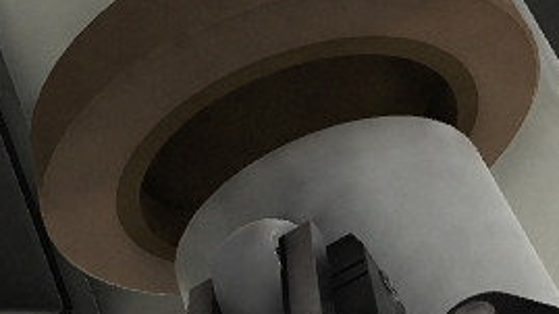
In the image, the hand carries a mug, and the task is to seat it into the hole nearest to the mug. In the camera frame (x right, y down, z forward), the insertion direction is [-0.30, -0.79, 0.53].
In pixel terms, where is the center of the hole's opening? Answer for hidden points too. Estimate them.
[303, 169]

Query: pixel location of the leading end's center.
[324, 209]

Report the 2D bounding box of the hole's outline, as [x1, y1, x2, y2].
[139, 54, 458, 257]

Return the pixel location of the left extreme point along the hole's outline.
[148, 229]

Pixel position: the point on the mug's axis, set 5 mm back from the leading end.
[331, 226]

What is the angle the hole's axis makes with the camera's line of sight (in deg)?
59°

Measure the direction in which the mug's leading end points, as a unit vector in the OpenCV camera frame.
[-0.34, -0.78, 0.52]

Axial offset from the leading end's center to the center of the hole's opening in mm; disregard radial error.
9 mm

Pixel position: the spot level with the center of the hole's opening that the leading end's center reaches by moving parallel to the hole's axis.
[313, 182]

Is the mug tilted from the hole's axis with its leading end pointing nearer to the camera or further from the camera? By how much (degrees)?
nearer, 1°

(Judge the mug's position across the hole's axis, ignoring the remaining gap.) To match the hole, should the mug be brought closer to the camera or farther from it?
Closer

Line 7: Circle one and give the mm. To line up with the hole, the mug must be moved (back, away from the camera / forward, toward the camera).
Forward, toward the camera, 8 mm
